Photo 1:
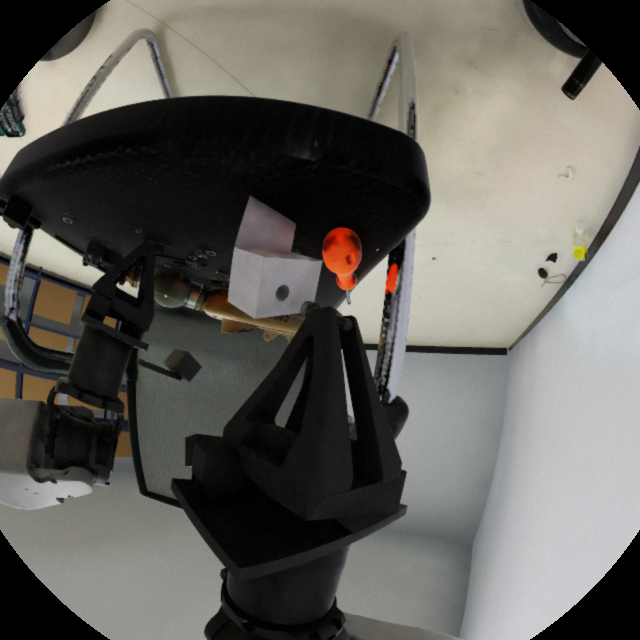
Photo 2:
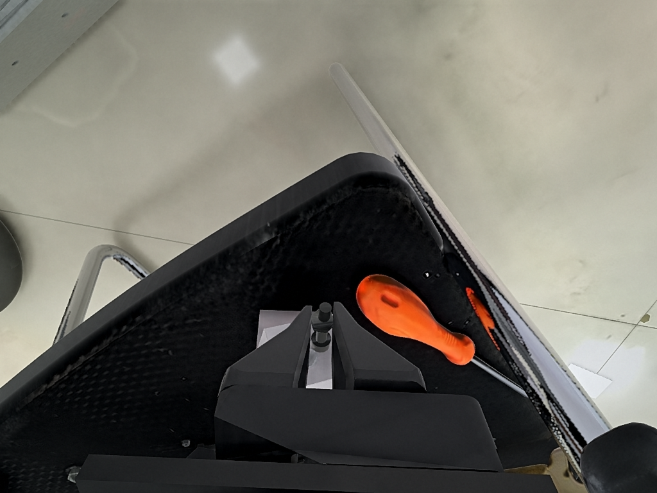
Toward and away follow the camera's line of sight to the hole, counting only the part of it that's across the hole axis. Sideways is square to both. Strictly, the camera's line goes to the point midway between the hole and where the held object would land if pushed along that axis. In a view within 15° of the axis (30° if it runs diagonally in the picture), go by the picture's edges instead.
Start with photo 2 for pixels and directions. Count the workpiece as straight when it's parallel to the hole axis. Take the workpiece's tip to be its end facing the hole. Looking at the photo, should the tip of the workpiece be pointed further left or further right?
It should be pointed further left.
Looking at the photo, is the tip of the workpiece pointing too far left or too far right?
It's pointing too far right.
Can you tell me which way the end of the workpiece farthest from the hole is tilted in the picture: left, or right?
Left
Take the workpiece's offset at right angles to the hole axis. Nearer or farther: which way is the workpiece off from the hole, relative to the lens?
Nearer
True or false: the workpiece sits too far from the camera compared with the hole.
False
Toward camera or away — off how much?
1.4 mm toward the camera.
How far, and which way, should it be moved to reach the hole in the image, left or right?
2.6 mm left
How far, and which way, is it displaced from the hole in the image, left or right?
2.6 mm right
